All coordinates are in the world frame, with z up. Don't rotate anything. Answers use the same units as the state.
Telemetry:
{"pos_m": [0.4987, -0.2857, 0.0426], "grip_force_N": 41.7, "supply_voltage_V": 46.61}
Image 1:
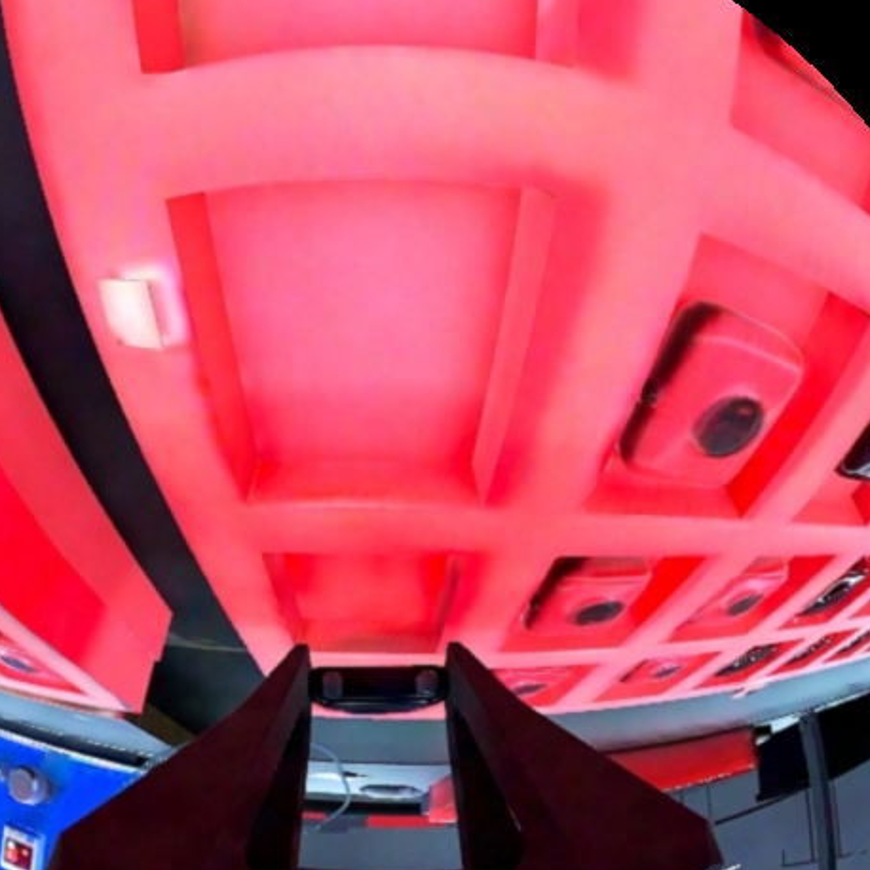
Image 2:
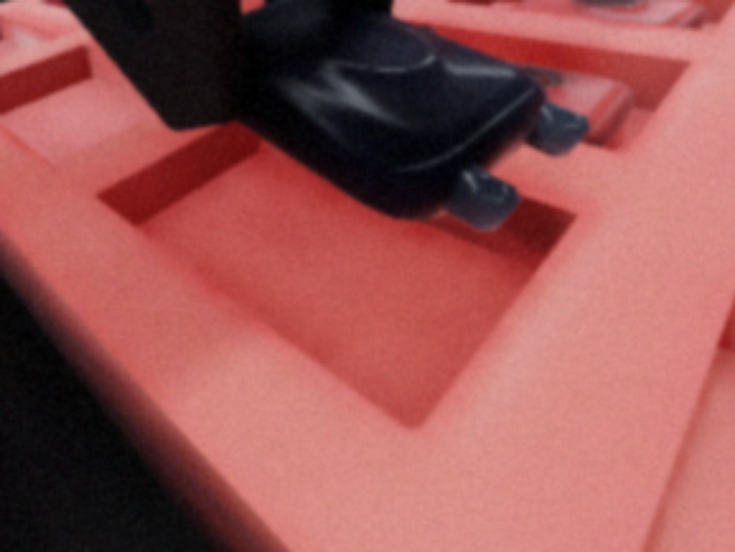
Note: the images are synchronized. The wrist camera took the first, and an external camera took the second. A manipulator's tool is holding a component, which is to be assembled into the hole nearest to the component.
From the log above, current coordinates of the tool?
[0.4987, -0.2857, 0.0426]
